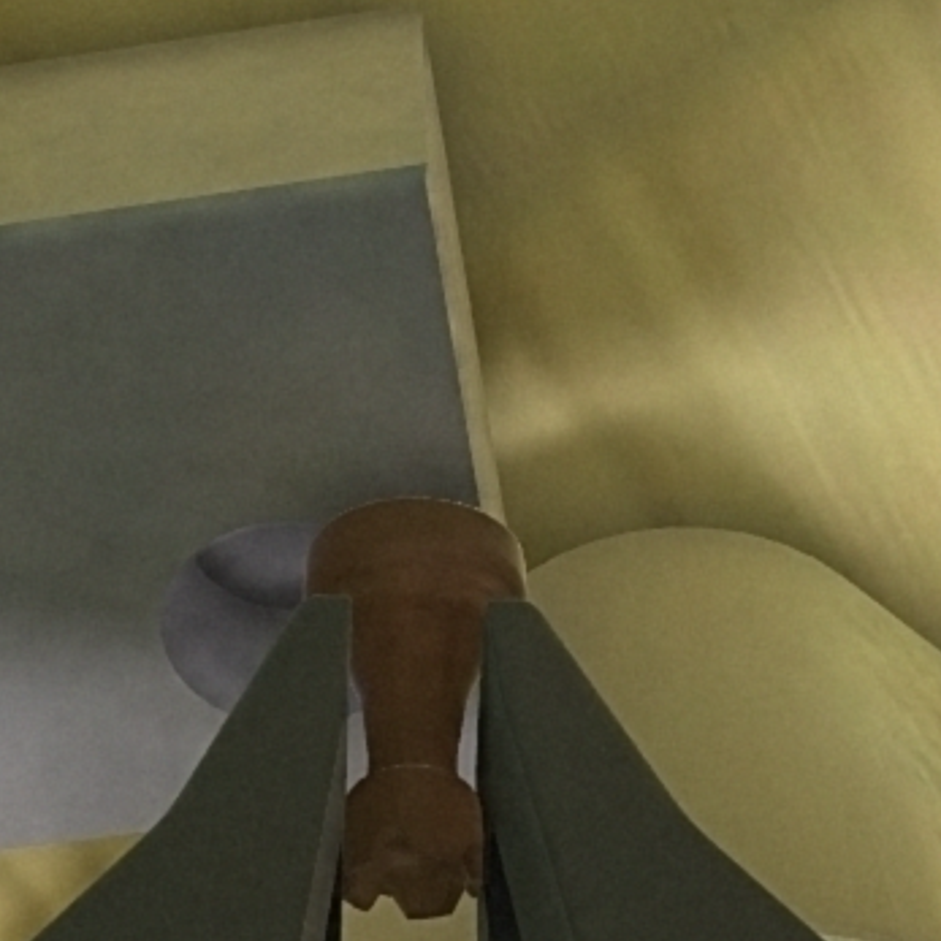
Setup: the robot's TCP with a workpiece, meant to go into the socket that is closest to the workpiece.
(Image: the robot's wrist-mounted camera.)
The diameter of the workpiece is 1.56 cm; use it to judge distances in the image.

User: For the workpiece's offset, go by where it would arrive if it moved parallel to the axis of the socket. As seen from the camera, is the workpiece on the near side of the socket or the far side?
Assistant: near
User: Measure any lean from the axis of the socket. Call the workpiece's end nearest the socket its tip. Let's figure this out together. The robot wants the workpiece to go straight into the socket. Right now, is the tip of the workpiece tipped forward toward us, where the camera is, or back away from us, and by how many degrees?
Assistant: Forward toward us, 19 degrees.
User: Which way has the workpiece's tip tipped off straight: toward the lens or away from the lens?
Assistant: Toward the lens, by 19°.
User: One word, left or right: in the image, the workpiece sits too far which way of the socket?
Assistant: right
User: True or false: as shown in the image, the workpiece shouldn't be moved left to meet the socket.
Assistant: False
